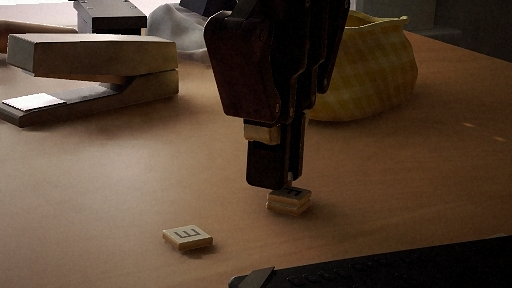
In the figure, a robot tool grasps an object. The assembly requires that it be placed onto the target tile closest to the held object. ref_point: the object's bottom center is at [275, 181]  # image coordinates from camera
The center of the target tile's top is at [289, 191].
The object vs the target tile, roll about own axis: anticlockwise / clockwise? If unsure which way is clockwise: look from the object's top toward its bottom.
anticlockwise
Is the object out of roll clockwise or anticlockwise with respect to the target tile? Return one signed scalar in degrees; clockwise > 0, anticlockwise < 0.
-20
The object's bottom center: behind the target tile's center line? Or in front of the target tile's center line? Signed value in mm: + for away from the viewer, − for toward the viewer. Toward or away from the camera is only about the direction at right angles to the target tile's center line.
11.7
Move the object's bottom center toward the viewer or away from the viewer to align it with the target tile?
toward
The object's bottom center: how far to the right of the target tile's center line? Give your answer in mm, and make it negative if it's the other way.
-8.0
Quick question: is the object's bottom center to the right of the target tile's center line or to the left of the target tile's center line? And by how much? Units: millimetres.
left, 8.0 mm
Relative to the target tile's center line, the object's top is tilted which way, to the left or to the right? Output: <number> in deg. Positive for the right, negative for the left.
-2
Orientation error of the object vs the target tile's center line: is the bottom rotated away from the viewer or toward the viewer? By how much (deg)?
toward, 1°
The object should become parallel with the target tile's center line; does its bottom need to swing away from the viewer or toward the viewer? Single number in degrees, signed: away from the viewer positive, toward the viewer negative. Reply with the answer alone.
1
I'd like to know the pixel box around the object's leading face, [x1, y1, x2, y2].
[256, 175, 293, 187]
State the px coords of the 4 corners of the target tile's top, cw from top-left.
[266, 193], [280, 183], [312, 189], [299, 200]
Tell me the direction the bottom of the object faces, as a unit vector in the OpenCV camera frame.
[-0.02, 0.96, 0.28]
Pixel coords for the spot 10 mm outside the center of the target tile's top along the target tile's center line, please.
[290, 174]
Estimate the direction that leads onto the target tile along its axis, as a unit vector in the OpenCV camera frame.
[-0.05, 0.95, 0.31]
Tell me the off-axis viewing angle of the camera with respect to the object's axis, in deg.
71°
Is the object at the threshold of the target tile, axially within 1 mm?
yes
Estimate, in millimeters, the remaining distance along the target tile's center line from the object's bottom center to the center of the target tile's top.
1.0 mm
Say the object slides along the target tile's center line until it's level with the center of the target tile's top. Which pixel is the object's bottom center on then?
[275, 183]
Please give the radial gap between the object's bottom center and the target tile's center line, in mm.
14.2 mm
